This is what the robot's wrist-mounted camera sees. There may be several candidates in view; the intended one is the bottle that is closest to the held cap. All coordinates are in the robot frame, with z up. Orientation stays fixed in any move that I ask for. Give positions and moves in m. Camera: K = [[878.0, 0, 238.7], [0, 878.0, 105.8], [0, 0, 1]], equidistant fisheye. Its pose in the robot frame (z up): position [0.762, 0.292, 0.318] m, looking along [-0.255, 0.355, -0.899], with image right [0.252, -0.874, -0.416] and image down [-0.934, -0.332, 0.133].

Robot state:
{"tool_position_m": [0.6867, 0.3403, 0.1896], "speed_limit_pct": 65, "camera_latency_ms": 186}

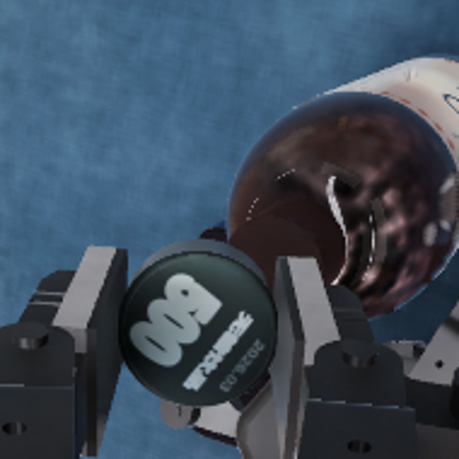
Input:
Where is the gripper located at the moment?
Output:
[0.6867, 0.3403, 0.1896]
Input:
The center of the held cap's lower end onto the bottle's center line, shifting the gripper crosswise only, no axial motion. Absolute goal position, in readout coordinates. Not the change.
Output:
[0.6839, 0.3400, 0.1896]
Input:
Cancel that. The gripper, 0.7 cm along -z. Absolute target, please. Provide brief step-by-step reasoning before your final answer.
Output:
Now at [0.6867, 0.3403, 0.1896]
Move by [0.0000, 0.0000, -0.0070]
x: 0.6867 + 0.0000 = 0.6867
y: 0.3403 + 0.0000 = 0.3403
z: 0.1896 - 0.0070 = 0.1826
Answer: [0.6867, 0.3403, 0.1826]
